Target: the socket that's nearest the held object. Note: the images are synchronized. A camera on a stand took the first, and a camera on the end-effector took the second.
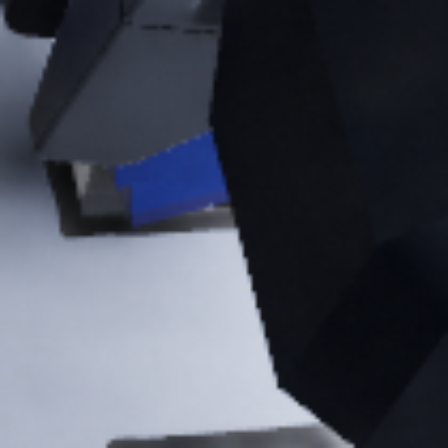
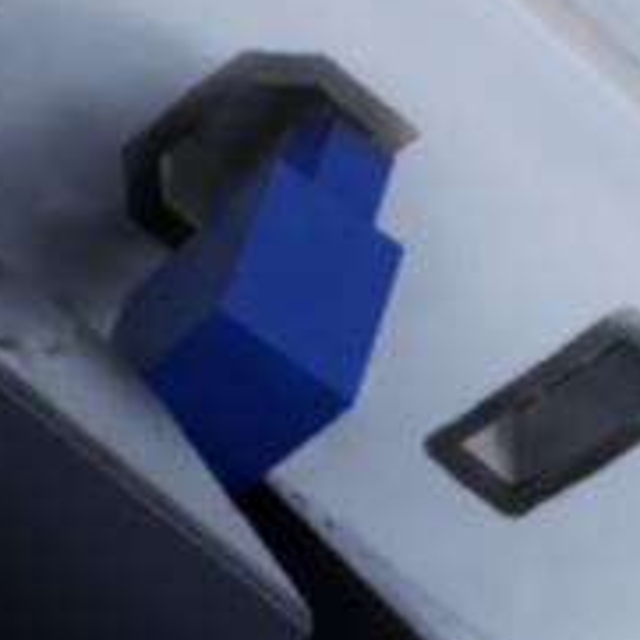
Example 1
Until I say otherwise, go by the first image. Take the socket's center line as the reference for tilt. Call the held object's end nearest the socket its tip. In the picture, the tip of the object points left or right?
right
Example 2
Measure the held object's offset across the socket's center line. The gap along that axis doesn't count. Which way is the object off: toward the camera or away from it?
Toward the camera, 1.7 mm.
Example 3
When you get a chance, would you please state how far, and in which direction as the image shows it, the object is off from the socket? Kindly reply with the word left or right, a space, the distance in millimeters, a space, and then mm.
right 3.4 mm
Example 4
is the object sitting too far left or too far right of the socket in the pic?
too far right
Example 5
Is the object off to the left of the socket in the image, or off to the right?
It's off to the right.
